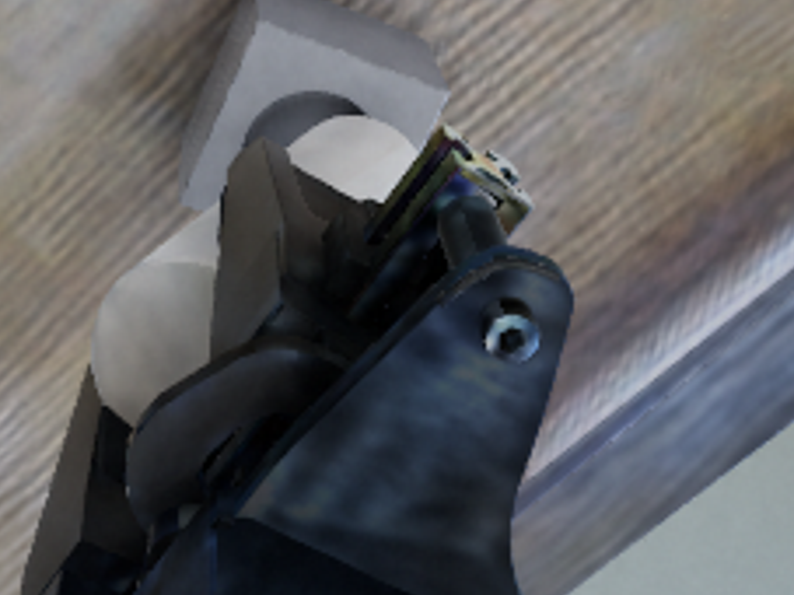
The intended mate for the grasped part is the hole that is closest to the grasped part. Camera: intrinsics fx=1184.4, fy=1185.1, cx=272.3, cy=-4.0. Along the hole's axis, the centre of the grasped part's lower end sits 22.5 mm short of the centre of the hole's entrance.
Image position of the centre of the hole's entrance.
(311, 155)
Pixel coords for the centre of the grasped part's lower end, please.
(356, 187)
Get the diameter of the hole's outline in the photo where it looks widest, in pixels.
140
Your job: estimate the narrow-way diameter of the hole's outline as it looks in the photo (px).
125
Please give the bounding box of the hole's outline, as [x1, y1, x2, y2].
[242, 91, 380, 217]
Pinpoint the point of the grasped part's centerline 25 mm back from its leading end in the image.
(324, 223)
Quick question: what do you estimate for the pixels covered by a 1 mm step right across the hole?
4.5
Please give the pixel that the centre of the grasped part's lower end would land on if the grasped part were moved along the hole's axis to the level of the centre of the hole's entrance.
(345, 139)
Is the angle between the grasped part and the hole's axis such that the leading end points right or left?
right
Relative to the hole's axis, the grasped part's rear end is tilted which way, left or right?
left
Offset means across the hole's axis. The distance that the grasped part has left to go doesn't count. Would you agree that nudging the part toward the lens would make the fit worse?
Yes
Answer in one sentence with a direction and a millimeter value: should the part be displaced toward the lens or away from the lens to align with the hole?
It should be displaced 2.1 mm away from the lens.
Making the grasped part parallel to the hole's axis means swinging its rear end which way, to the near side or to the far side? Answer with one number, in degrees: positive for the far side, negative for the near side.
+16.0
